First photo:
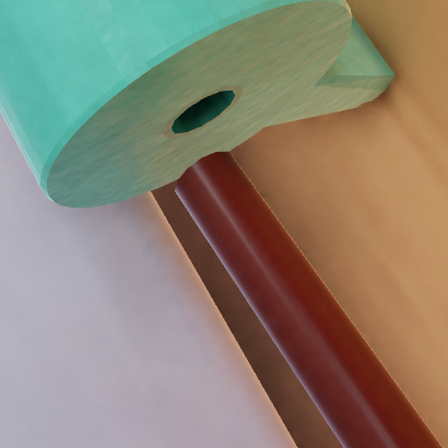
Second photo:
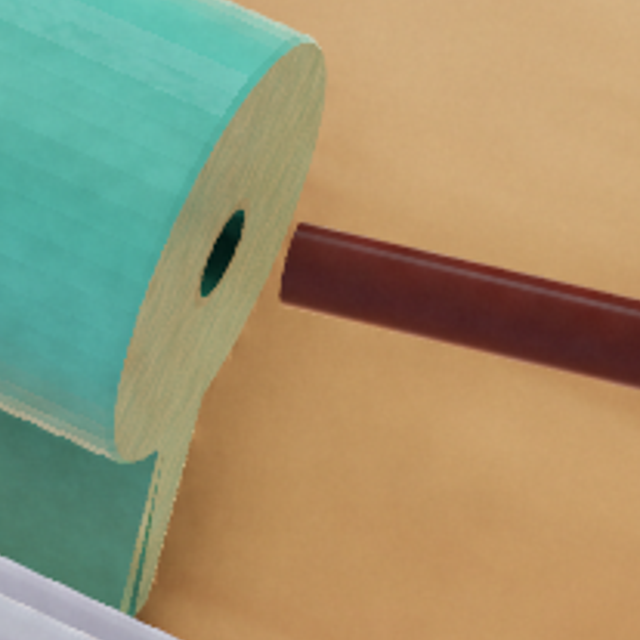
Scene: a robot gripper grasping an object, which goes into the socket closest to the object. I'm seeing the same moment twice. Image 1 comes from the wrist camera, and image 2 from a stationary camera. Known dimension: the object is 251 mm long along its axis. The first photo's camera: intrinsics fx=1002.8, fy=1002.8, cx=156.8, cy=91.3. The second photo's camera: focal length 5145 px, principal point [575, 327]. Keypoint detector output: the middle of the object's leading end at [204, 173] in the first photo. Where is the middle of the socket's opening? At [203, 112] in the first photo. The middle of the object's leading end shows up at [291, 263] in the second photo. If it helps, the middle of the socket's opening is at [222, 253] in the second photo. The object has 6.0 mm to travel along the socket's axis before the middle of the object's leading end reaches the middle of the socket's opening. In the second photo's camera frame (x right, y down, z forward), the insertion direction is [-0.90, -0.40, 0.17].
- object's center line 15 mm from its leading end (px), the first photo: [290, 299]
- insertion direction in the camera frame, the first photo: [-0.48, -0.80, 0.35]
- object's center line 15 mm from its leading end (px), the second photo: [484, 308]
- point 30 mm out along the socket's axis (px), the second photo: [578, 413]
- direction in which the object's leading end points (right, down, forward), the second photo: [-0.97, -0.22, 0.12]
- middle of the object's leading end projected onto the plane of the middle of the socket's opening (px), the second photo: [220, 232]
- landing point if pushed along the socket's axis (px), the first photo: [173, 123]
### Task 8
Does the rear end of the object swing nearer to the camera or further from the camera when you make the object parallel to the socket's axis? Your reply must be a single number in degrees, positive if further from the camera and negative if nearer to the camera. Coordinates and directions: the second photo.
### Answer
-2
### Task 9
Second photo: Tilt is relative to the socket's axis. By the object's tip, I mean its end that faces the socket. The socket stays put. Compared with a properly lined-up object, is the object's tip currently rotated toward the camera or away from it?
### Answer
The tip is rotated 2° toward the camera.
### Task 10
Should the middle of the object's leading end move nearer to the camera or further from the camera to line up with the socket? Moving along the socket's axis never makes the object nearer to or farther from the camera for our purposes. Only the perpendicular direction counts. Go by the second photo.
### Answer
further
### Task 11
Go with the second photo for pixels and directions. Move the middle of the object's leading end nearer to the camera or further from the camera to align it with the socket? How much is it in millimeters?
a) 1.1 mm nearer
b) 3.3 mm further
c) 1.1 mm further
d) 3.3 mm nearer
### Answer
b
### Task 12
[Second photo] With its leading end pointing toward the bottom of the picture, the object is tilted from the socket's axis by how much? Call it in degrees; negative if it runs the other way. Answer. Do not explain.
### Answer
11
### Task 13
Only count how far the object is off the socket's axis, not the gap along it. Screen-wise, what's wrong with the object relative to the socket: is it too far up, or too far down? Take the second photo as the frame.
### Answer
It's too far up on the screen.
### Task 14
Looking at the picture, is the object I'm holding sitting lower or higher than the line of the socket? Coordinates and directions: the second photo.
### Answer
higher
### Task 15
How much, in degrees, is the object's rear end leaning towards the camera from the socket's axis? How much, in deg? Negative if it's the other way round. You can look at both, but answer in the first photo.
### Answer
11
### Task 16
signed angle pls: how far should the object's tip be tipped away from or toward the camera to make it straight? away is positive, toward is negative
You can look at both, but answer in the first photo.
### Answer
-11°
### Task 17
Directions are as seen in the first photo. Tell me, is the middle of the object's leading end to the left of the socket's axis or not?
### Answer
yes
